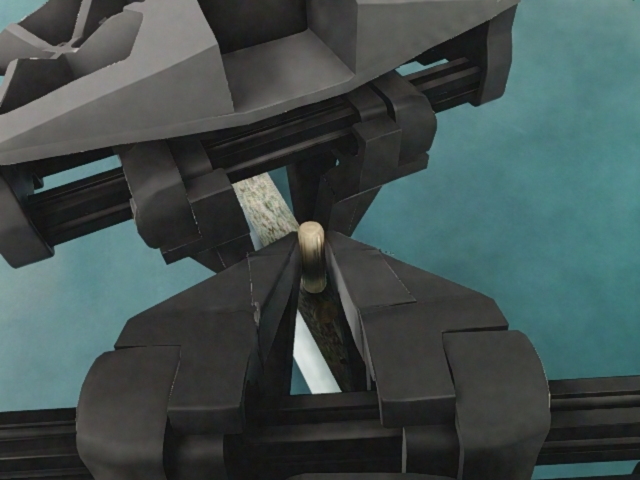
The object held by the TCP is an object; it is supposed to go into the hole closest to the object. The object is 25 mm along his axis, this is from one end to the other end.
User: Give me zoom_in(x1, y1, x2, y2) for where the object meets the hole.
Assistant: zoom_in(220, 200, 380, 360)
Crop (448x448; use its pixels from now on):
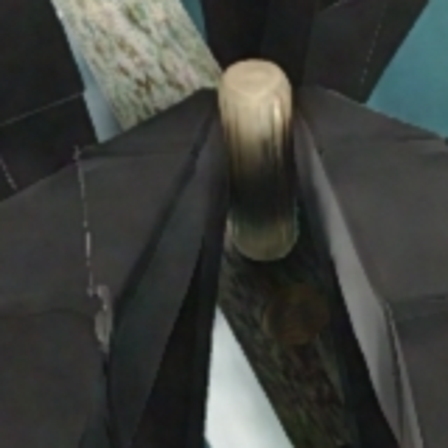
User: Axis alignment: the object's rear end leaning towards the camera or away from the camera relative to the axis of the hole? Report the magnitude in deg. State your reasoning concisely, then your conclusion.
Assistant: Lower end at [265, 245]
20 mm back along its center line: [255, 108]
If it were straight, that would be at [258, 139]
The difference has a component of 34.7 px away from the camera
At about 7.05 px/mm, that's 34.7 / 7.05 = 4.9 mm
Its rear end leans asin(4.9 / 20) = 14° that way, so its lower end points towards the camera
=> Away, 14°
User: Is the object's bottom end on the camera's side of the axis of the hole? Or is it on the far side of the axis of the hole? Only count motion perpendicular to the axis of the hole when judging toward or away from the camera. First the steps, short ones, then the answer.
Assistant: Lower end at [265, 245], hole at [296, 313]
Gap along the axis ≈ 2.9 mm
Pushed straight in, it lands at [266, 259]
Its miss has a component of 56.0 px away from the camera
Scale that way ≈ 7.12 px/mm
Offset = 56.0 / 7.12 = 7.9 mm
=> Far side
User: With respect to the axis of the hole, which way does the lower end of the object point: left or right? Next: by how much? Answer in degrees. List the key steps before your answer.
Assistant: Lower end at [265, 245]
20 mm back along its center line: [255, 108]
If it were straight, that would be at [258, 139]
The difference has a component of 1.7 px left
At about 9.14 px/mm, that's 1.7 / 9.14 = 0.2 mm
Its rear end leans asin(0.2 / 20) = 1° that way, so its lower end points right
=> Right, 1°
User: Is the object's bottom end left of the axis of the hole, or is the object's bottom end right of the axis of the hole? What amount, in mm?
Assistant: Left, 3.2 mm
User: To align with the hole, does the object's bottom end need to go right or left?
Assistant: Right
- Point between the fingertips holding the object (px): [259, 98]
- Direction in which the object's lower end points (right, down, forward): [0.05, 0.81, 0.59]
